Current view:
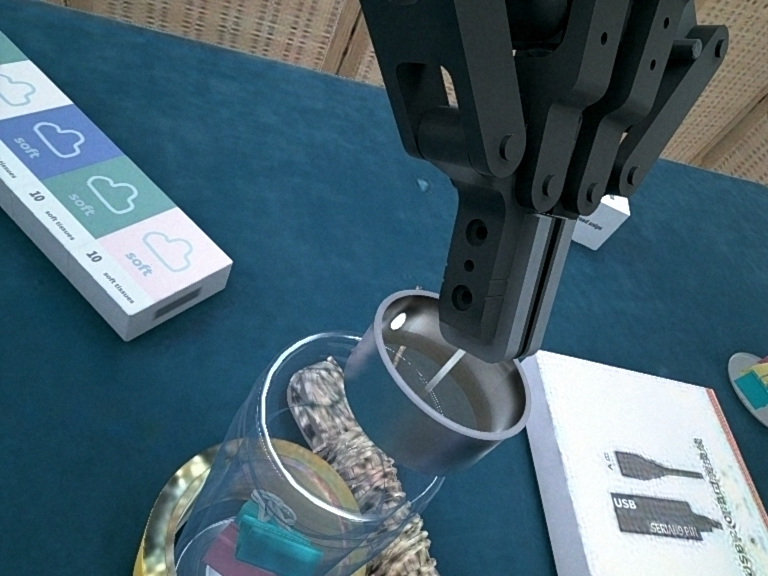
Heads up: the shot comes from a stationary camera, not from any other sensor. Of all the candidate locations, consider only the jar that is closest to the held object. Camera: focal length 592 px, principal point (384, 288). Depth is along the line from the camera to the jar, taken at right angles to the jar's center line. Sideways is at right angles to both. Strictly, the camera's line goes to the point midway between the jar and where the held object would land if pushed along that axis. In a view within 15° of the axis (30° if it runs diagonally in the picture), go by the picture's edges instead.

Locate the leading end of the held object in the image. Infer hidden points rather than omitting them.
(415, 402)
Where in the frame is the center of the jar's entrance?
(360, 416)
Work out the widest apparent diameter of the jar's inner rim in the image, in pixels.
188 px
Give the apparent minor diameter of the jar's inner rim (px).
158 px
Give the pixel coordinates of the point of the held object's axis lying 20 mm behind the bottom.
(452, 361)
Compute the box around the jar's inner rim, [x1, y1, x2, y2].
[269, 337, 442, 510]
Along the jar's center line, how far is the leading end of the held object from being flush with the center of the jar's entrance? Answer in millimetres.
8 mm
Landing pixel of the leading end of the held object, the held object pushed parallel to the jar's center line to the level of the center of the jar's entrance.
(404, 414)
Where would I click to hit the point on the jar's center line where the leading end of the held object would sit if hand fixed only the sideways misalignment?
(369, 403)
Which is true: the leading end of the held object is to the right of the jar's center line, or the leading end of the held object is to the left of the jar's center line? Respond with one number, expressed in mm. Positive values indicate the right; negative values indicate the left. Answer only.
10
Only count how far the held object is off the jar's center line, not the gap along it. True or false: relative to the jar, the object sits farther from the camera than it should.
True
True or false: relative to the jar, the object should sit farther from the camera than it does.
False
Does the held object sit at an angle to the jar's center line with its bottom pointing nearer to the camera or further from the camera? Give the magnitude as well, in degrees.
nearer, 11.4°
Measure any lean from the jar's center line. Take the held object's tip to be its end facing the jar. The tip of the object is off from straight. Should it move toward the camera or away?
away
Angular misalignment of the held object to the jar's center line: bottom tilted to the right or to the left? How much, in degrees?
left, 0.8°
